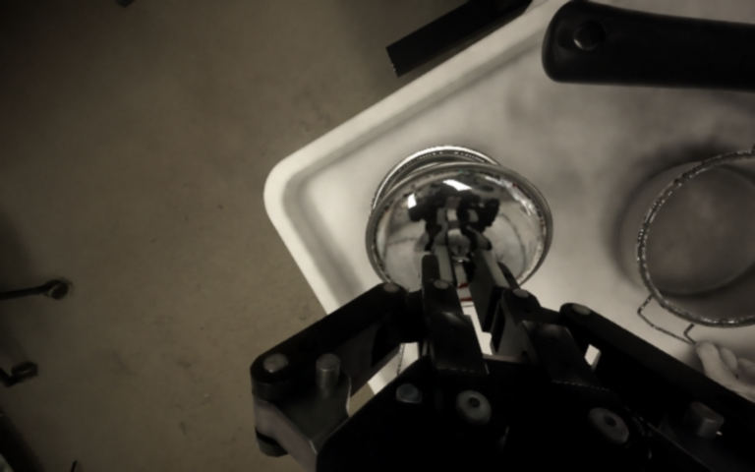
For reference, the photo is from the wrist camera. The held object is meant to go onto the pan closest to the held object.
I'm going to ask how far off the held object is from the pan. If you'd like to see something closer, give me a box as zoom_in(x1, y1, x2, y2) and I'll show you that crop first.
zoom_in(310, 110, 650, 450)
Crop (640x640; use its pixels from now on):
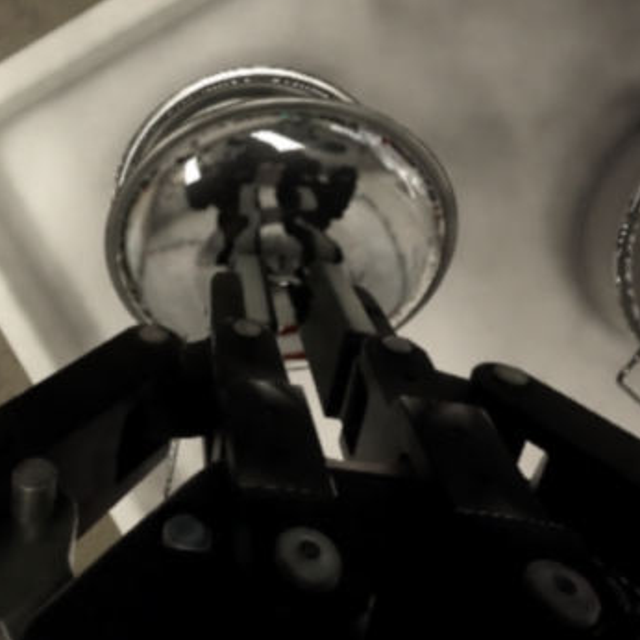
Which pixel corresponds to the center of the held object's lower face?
(273, 251)
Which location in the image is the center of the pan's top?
(254, 216)
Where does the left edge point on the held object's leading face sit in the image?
(105, 251)
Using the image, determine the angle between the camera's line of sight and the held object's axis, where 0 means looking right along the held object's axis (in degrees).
38
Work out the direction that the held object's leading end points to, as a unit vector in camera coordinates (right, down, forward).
[0.08, -0.59, 0.80]
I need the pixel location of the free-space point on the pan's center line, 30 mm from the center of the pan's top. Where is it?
(259, 234)
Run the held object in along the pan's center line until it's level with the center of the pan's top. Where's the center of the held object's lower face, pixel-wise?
(264, 226)
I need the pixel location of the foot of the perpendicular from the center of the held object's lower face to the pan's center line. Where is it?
(261, 240)
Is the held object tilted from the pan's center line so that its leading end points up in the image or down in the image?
up
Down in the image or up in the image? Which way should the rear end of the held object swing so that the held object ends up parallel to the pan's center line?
up
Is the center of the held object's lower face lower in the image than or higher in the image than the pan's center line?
lower
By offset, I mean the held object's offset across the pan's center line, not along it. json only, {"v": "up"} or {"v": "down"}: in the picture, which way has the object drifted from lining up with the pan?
{"v": "down"}
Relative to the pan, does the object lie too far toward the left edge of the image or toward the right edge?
It lies too far toward the right edge.
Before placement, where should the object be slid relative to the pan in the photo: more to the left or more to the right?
It should be slid more to the left.
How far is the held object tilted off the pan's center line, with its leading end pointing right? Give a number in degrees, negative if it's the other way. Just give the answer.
-3
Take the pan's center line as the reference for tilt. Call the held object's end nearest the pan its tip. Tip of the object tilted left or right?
Left
